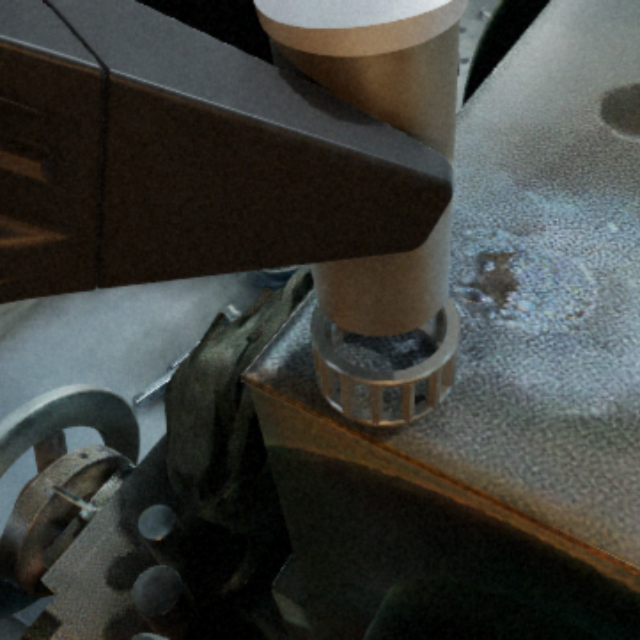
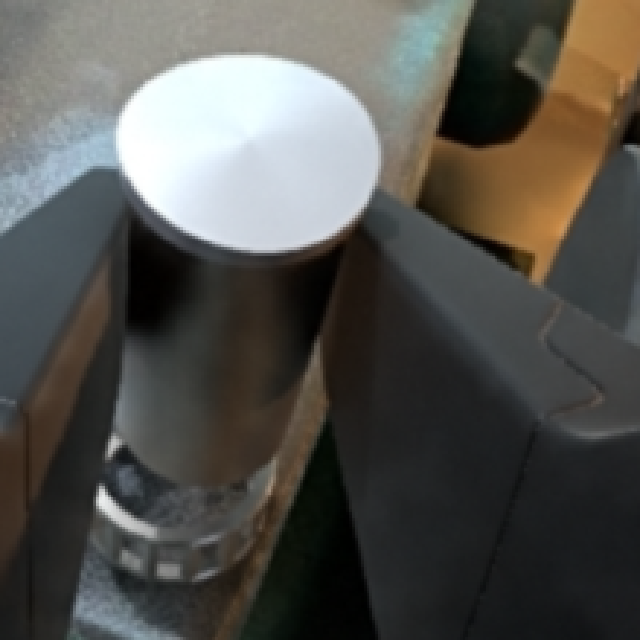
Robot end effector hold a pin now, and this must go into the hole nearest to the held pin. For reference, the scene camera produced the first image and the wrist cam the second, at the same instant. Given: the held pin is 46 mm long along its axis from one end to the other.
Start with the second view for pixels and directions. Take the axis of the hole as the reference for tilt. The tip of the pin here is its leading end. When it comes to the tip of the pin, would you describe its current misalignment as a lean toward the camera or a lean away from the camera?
Away
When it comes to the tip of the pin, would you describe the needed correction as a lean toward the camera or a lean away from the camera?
Toward
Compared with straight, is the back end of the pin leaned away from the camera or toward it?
Toward the camera
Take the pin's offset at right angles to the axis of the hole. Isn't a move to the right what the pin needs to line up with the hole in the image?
No
